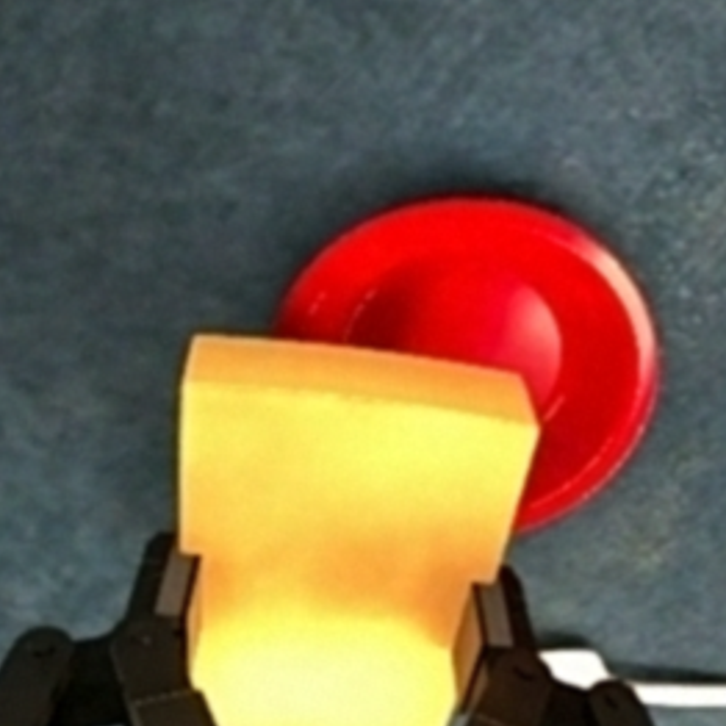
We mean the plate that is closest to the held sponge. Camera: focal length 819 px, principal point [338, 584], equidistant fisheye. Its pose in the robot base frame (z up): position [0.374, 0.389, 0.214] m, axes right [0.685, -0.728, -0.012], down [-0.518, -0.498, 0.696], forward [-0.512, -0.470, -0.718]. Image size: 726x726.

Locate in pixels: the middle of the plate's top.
[465, 390]
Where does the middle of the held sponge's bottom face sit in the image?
[335, 540]
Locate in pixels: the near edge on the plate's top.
[457, 198]
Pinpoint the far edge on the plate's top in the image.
[468, 541]
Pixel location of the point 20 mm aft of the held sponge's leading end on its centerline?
[333, 595]
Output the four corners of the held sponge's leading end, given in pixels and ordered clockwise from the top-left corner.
[193, 332], [523, 367], [436, 692], [194, 671]
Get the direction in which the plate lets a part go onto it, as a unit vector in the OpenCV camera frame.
[0.01, -0.70, 0.72]
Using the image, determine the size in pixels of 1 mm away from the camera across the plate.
3.5
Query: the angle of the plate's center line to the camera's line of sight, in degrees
31°
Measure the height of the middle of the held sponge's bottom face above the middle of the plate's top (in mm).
21.7 mm
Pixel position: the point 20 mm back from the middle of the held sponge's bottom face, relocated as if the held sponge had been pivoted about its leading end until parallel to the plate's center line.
[333, 599]
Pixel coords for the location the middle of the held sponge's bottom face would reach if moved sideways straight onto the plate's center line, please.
[476, 440]
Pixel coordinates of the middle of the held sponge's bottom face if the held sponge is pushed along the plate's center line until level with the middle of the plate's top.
[336, 486]
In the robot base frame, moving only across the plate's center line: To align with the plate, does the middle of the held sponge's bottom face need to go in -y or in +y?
-y
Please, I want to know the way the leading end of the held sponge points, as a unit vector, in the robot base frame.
[-0.04, -0.05, -1.00]
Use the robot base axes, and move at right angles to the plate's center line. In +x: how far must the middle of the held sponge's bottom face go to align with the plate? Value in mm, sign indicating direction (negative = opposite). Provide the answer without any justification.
43.3
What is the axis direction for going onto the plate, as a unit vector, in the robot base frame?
[0.00, 0.00, -1.00]
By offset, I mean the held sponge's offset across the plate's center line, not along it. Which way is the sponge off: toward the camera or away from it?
Away from the camera, 26.2 mm.
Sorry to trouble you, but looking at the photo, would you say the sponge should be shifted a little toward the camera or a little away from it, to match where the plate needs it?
toward
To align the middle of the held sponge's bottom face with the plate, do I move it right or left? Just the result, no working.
right
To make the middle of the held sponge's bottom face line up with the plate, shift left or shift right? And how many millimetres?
right, 34.5 mm
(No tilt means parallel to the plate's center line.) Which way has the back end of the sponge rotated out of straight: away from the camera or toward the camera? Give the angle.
Toward the camera, 4°
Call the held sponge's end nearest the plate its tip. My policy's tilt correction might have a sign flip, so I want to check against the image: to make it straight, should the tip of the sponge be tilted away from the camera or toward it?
The tip should be tilted toward the camera.
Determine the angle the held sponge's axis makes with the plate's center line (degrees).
4°
